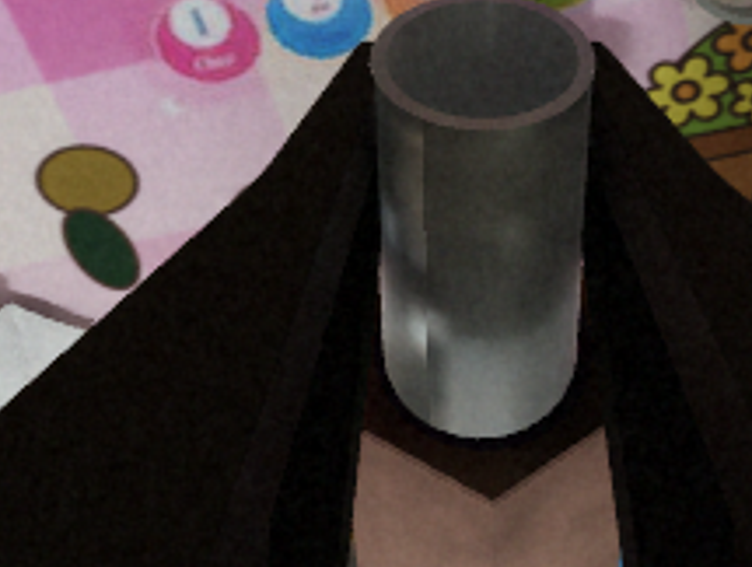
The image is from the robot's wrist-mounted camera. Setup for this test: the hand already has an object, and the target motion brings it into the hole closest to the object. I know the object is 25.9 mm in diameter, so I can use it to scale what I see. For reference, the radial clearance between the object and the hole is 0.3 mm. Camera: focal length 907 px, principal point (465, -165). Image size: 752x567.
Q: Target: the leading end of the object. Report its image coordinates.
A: (479, 342)

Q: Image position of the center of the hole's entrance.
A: (483, 340)

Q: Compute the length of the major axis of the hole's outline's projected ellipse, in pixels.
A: 190 px

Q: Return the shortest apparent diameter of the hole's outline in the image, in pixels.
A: 173 px

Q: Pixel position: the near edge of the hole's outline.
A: (484, 435)

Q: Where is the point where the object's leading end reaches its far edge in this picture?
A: (479, 264)

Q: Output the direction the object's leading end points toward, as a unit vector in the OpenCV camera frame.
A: [0.00, 0.92, 0.38]

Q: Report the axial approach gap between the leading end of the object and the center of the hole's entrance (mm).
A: 3.4 mm

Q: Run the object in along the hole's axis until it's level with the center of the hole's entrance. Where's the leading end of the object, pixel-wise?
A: (479, 360)

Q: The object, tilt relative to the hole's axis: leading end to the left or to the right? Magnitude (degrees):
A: left, 1 deg

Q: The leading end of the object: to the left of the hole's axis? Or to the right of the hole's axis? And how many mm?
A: left, 0.5 mm

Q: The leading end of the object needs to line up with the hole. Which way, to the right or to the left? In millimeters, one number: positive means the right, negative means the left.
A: 0.5

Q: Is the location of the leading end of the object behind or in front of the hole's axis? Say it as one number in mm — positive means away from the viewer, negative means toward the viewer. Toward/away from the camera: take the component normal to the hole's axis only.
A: -3.1

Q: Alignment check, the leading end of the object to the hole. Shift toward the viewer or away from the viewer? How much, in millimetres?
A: away, 3.1 mm
